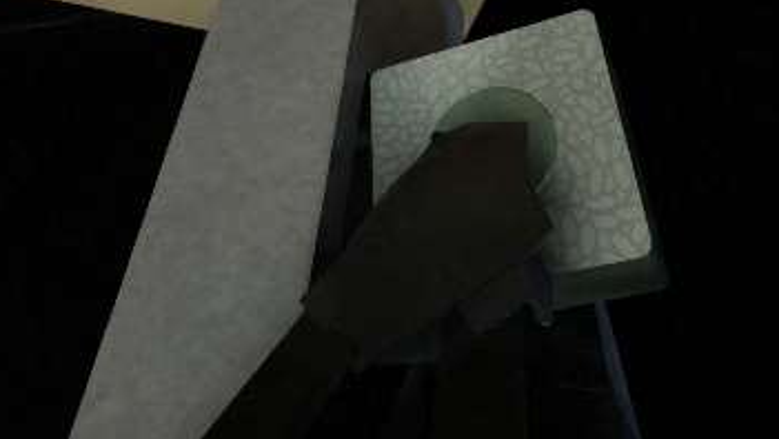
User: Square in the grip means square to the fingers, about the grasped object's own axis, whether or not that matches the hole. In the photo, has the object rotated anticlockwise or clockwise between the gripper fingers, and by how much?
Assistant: It has rotated 2° anticlockwise between the fingers.
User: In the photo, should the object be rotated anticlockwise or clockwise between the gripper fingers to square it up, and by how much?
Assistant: It should be rotated 2° clockwise between the fingers.
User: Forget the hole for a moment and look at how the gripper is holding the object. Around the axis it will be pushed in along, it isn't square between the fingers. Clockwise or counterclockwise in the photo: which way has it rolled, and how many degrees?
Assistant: counterclockwise, 2 degrees
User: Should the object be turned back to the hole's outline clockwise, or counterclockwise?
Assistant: clockwise
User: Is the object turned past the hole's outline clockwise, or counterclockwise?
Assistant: counterclockwise
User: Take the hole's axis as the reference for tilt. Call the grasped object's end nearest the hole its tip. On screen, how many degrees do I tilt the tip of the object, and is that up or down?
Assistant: 5°, up
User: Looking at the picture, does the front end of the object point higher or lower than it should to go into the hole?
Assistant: lower
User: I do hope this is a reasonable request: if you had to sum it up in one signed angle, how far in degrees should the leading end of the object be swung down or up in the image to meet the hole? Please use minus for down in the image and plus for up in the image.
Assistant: +5°
